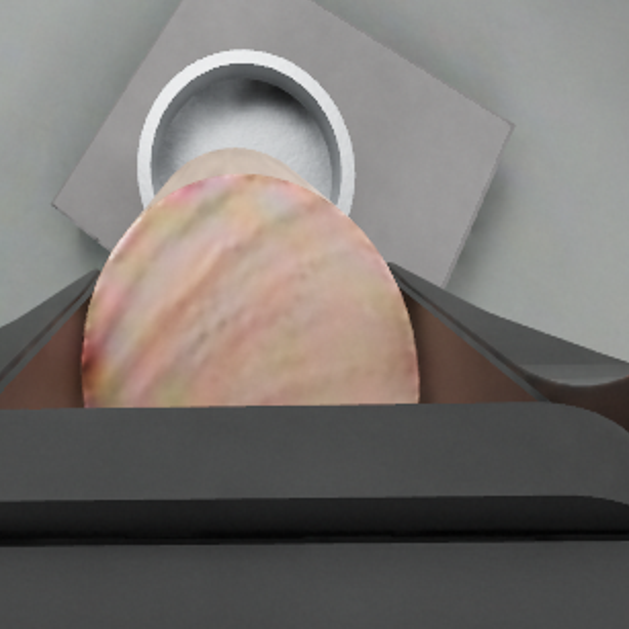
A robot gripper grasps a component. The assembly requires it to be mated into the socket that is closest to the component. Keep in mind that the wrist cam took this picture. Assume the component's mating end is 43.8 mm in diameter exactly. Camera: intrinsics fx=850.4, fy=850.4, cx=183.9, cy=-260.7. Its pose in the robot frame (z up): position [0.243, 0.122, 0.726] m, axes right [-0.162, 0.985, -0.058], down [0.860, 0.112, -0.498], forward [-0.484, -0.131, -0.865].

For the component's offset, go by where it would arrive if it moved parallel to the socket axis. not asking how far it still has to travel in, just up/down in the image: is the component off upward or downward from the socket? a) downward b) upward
a

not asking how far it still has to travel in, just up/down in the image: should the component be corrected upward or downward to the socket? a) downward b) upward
b

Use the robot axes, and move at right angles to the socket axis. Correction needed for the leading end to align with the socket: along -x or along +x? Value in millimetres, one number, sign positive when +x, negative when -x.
-18.8

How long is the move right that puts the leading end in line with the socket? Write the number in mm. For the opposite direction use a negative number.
2.4

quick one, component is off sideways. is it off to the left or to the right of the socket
to the left

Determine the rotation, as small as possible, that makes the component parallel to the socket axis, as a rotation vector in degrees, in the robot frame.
[2, -6, 0]

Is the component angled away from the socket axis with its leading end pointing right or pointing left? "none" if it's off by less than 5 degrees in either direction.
none

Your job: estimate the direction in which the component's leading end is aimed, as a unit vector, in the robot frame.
[-0.11, -0.03, -0.99]

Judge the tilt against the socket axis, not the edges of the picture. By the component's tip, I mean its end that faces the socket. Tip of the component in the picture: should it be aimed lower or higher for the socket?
lower

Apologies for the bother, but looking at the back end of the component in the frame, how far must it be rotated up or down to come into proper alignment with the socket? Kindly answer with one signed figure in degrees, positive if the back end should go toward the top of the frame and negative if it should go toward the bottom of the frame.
+6°
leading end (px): (237, 253)
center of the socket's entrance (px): (245, 163)
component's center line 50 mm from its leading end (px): (242, 296)
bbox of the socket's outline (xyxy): [150, 63, 341, 275]
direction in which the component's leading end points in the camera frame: [0.04, 0.40, 0.92]

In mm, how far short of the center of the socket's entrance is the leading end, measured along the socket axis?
Unclear from nearly end-on: about 0 to 10 mm. A look from the side would help.
